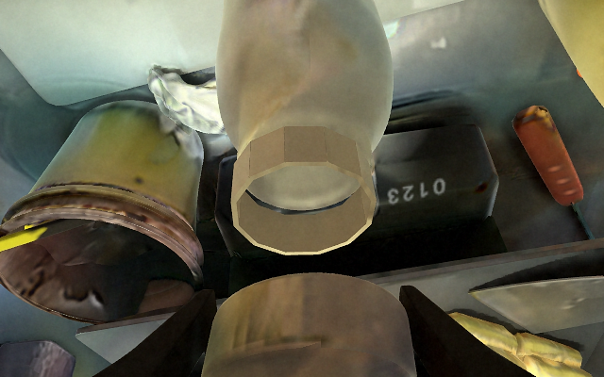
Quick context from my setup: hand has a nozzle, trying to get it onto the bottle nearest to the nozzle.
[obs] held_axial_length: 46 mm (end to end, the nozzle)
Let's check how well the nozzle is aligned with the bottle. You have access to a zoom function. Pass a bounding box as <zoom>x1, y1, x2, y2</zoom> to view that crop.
<zoom>140, 7, 510, 377</zoom>
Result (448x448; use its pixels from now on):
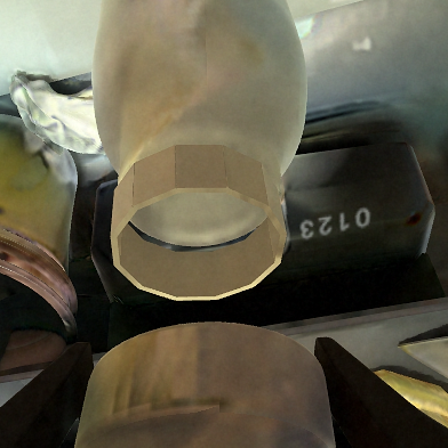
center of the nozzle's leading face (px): (206, 385)
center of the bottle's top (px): (198, 250)
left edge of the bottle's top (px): (110, 255)
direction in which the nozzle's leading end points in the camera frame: [-0.02, -0.66, 0.75]
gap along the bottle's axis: 0.030 m
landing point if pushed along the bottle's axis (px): (198, 261)
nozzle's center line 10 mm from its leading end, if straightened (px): (209, 437)
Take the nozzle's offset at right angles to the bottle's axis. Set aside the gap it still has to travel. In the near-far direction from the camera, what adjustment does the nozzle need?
Move it nearer the camera.
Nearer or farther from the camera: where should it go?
nearer
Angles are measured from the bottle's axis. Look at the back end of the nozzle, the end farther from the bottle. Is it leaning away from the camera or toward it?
Toward it
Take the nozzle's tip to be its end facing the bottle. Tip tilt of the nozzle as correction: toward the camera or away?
As correction, the tip should be tilted 5° toward the camera.
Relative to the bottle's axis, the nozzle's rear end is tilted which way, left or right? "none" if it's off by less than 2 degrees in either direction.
none
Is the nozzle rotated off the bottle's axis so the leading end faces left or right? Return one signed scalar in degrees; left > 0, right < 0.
-1
